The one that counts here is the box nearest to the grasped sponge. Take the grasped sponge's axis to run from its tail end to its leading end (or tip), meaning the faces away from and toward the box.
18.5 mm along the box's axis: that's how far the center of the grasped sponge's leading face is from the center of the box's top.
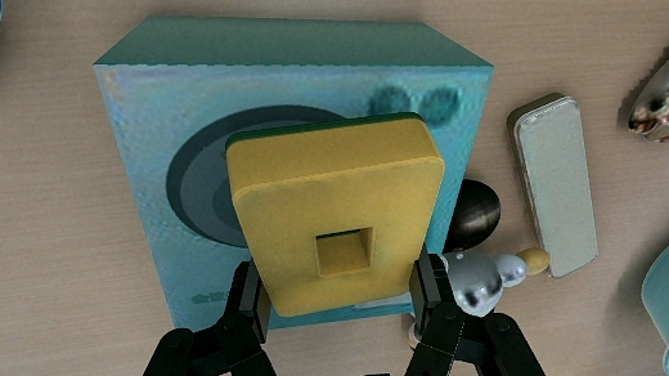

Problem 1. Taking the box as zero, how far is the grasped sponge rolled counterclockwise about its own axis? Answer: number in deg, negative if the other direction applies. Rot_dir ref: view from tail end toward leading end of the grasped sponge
6

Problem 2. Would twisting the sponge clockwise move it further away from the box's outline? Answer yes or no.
No

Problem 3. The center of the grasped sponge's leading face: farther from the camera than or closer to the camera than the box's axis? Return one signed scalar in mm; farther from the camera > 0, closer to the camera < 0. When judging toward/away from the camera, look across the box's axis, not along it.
-19

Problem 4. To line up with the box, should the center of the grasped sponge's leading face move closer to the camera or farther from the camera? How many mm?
19 mm farther

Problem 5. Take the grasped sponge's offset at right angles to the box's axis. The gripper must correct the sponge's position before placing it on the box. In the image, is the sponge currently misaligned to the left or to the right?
To the right

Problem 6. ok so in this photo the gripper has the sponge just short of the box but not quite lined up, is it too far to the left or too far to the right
too far to the right

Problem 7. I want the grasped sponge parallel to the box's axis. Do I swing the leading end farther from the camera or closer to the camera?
farther

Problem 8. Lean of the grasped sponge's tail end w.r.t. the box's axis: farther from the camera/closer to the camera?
farther

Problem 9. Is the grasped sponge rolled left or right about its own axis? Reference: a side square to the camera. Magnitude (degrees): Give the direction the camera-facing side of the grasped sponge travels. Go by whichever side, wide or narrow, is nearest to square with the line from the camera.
5 degrees right

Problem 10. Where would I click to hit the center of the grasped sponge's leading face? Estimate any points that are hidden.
(332, 210)

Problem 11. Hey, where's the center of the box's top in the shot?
(311, 224)

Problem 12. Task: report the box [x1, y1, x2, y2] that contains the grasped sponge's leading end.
[219, 106, 427, 276]

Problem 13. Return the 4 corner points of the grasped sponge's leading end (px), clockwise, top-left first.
(219, 132), (427, 106), (396, 253), (272, 276)

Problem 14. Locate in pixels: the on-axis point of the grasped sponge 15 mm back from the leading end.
(339, 239)

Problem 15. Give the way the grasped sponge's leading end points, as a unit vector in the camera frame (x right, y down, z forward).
[-0.22, -0.83, 0.52]

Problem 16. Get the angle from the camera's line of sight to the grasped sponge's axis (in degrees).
55

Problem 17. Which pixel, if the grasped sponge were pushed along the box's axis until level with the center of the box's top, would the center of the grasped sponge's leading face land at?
(326, 187)

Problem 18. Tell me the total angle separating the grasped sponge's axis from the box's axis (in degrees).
19
